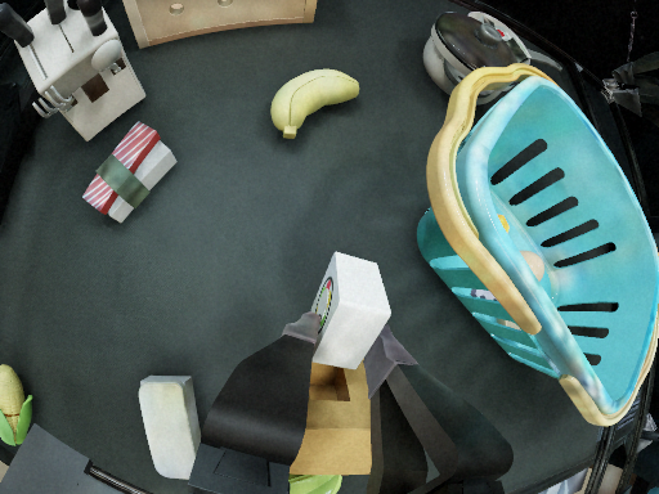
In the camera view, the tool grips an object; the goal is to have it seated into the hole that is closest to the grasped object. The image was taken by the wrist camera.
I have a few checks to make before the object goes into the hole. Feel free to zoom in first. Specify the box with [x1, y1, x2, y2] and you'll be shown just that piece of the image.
[190, 184, 500, 494]
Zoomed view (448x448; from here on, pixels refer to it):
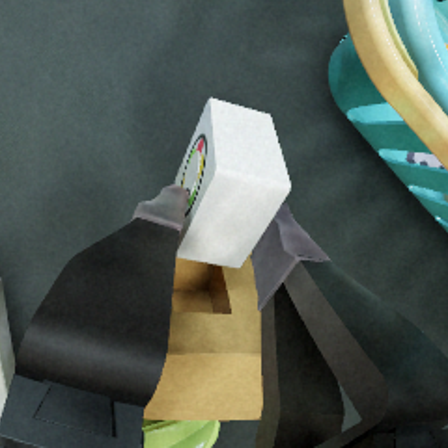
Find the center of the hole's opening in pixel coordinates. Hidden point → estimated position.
[198, 280]
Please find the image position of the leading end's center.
[204, 222]
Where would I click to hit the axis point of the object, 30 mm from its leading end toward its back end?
[237, 156]
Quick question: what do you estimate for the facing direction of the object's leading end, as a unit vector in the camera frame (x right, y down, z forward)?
[-0.33, 0.83, 0.46]
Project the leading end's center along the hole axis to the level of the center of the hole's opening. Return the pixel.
[186, 298]
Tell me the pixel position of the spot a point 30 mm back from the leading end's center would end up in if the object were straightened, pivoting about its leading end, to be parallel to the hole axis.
[222, 142]
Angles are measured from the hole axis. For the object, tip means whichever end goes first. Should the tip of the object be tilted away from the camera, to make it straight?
No
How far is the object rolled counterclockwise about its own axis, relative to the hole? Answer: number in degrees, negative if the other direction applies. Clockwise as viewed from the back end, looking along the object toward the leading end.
-1
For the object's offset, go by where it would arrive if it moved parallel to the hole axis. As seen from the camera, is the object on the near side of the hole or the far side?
near
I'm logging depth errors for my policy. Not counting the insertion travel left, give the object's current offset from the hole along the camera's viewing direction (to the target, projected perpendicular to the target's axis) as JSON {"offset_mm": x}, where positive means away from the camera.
{"offset_mm": -12.2}
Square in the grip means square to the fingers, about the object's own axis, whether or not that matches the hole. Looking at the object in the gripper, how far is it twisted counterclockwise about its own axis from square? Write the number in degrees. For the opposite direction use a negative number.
5
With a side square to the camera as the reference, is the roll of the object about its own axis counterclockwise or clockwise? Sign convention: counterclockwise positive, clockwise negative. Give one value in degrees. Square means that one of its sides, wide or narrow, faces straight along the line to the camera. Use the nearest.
21
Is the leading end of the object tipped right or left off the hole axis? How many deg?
left, 11 degrees
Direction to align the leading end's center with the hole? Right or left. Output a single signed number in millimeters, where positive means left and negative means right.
-2.6
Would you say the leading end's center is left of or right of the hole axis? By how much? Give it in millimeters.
left, 2.6 mm
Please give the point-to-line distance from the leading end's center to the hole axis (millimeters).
12.5 mm
